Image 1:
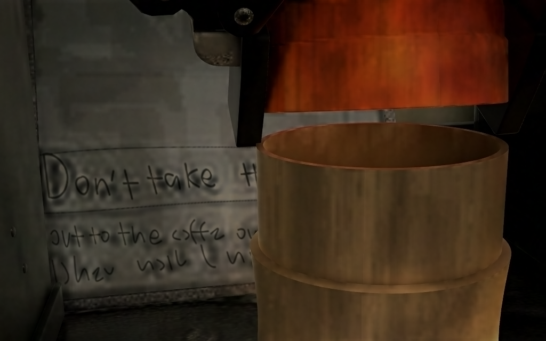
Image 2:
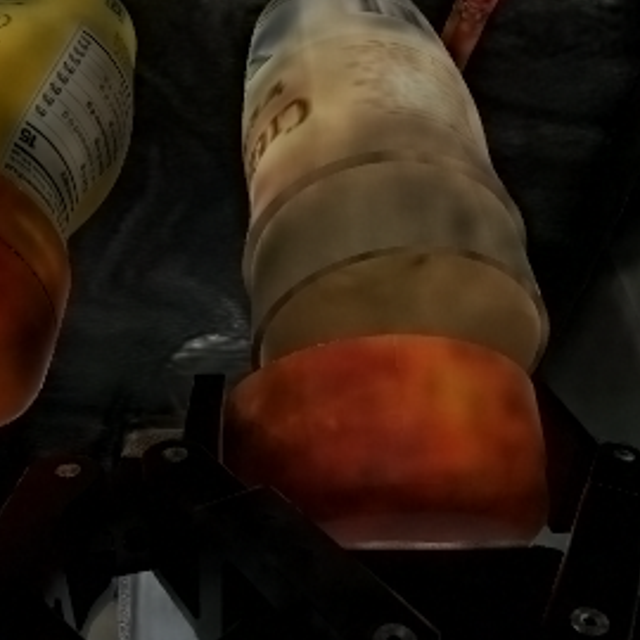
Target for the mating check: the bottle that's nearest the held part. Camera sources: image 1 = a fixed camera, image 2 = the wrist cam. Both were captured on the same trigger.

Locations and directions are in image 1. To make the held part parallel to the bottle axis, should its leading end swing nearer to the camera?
no
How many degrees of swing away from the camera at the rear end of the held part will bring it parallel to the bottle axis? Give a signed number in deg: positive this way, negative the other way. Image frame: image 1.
-7.1
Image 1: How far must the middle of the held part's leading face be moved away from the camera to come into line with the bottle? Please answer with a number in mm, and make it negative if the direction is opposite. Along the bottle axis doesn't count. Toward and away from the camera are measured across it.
-15
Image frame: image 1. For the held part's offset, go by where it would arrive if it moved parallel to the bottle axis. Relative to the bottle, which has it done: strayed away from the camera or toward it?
away
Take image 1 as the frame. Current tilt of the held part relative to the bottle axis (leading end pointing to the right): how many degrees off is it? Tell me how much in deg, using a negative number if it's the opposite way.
2.4
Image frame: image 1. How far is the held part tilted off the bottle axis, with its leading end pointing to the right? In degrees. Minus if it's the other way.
2.4
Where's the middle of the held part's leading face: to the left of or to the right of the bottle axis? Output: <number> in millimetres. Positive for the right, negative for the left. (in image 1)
-1
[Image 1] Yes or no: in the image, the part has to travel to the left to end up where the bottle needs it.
No
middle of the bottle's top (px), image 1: [378, 141]
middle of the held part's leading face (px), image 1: [376, 107]
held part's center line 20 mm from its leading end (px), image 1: [374, 40]
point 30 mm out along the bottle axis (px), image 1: [380, 32]
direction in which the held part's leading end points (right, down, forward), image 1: [0.04, 0.99, 0.10]
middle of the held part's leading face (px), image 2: [378, 420]
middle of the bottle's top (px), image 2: [402, 358]
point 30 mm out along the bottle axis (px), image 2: [419, 473]
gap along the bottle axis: 8 mm
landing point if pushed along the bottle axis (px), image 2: [375, 394]
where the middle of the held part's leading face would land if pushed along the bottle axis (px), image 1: [375, 132]
